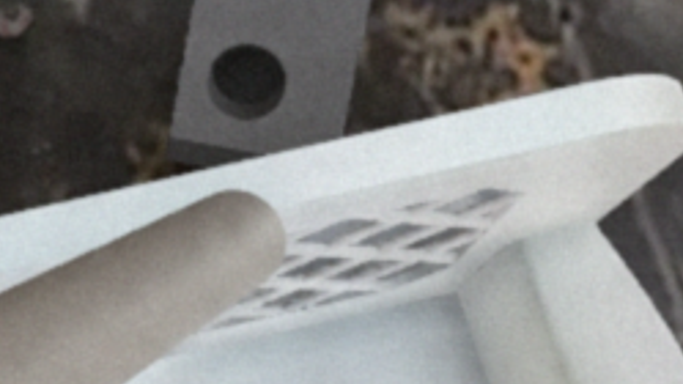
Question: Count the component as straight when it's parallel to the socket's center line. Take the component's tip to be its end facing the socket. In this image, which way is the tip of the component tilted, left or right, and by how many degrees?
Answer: Right, 13 degrees

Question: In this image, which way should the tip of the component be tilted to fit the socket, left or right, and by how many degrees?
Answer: Left, 13 degrees

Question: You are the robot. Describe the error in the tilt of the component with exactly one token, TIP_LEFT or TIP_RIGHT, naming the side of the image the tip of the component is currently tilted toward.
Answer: TIP_RIGHT

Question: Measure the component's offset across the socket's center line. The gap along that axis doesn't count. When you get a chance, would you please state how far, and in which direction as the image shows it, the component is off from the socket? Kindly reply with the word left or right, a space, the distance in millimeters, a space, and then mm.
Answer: right 2.4 mm

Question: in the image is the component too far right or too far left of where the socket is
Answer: too far right

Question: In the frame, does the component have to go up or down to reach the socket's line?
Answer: It has to go up in the frame.

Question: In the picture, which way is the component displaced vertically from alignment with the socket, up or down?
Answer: Down

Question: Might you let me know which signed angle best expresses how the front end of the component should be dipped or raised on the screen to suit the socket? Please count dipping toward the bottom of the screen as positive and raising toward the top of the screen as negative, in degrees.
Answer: -5°

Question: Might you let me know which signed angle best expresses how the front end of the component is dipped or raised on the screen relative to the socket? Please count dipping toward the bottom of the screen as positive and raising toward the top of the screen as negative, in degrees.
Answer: +5°

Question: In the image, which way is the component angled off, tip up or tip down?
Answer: Tip down
